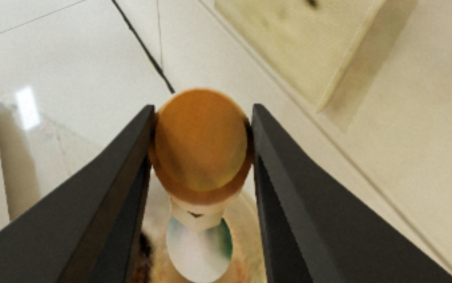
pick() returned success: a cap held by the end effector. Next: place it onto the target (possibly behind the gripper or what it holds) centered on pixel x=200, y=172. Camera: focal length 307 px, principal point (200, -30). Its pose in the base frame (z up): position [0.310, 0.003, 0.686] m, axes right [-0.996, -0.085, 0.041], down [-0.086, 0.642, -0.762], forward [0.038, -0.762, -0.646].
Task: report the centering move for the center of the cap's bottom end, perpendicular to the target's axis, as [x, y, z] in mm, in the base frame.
[0.1, 1.7, 0.0]
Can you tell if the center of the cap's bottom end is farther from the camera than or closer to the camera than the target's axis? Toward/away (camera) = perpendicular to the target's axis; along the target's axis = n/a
farther
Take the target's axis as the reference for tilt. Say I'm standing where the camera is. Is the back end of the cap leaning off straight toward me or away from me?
Toward
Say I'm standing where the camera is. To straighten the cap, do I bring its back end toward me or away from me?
Away
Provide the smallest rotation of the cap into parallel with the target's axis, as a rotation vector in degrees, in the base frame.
[6, 0, 0]
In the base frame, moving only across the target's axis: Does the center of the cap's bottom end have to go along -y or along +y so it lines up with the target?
+y
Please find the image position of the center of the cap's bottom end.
(202, 158)
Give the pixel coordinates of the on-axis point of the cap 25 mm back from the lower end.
(205, 139)
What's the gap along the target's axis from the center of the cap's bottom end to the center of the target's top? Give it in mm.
10 mm
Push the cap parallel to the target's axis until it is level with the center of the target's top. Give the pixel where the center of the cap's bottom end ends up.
(201, 167)
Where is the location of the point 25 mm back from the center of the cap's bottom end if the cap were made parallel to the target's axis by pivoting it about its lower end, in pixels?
(206, 130)
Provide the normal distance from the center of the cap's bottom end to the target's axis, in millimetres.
2 mm
